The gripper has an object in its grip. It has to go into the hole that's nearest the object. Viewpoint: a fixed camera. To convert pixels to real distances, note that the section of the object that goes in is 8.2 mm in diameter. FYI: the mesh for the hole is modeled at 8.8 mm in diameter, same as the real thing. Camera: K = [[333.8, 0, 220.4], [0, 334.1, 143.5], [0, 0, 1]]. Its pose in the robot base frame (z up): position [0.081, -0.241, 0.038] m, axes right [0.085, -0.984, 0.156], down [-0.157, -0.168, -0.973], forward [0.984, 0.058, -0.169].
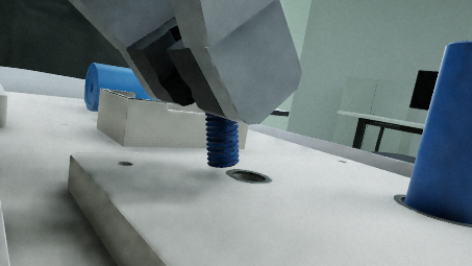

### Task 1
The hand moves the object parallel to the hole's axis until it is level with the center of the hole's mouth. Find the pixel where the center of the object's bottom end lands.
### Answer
(221, 173)

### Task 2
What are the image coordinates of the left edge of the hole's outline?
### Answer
(231, 173)

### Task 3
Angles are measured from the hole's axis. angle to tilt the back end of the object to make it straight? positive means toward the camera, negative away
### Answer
-8°

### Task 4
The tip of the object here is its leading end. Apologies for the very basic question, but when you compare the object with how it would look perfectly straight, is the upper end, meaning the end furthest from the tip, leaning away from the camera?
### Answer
No

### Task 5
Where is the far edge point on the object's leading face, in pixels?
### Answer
(224, 157)

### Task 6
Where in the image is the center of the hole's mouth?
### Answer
(248, 176)

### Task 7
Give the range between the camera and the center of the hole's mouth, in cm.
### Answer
8.9 cm

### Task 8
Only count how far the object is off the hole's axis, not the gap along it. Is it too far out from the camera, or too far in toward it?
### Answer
Too far in toward the camera, 2.3 mm.

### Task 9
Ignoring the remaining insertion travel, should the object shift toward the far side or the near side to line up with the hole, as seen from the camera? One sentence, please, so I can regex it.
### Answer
It should shift toward the far side.

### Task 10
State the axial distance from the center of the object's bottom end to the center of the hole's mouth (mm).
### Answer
3.0

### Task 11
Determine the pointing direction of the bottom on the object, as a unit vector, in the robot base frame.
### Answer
[0.13, -0.18, -0.98]

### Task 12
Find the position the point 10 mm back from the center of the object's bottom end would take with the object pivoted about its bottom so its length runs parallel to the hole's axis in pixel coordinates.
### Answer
(229, 123)

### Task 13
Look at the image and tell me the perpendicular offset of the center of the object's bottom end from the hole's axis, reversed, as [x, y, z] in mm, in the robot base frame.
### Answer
[2.3, -7.1, 0.0]

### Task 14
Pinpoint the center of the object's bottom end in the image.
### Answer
(223, 162)

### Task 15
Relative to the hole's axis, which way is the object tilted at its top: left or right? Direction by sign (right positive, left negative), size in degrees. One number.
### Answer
-10

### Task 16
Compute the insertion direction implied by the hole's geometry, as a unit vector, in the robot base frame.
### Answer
[0.00, 0.00, -1.00]

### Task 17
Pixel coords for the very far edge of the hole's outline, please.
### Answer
(248, 172)

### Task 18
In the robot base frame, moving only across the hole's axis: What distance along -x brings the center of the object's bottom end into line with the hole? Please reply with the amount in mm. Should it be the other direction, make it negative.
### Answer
-2.3
